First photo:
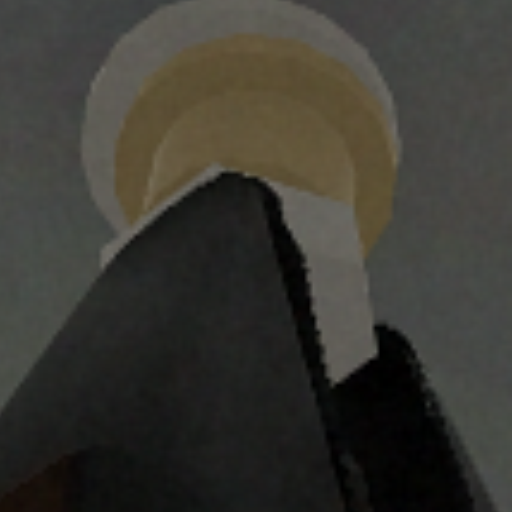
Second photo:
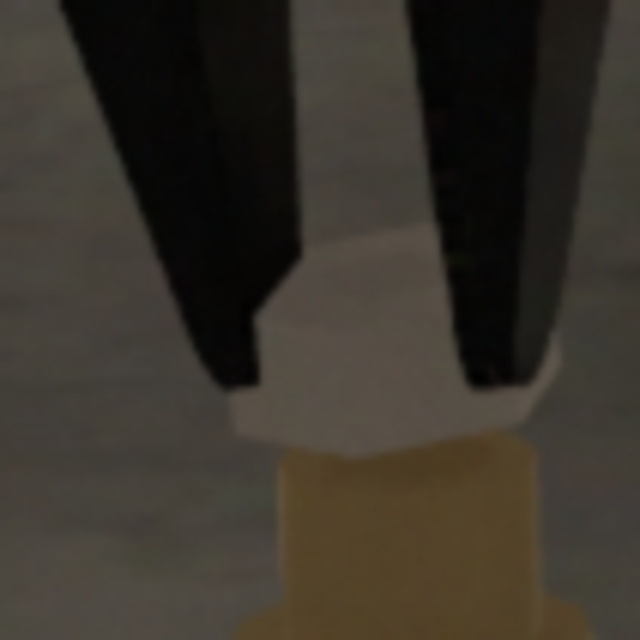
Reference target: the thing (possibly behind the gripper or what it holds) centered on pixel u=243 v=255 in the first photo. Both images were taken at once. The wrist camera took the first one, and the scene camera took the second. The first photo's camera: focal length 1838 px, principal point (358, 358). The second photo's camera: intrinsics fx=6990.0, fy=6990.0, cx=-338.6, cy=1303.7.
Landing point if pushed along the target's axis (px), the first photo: (244, 263)
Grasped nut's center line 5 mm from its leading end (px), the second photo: (383, 276)
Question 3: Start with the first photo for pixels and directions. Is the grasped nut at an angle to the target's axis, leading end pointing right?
No
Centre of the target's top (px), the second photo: (407, 457)
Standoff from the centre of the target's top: 2 mm
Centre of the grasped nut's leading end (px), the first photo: (241, 288)
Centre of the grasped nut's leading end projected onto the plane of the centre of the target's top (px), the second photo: (399, 455)
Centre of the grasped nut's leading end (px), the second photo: (398, 401)
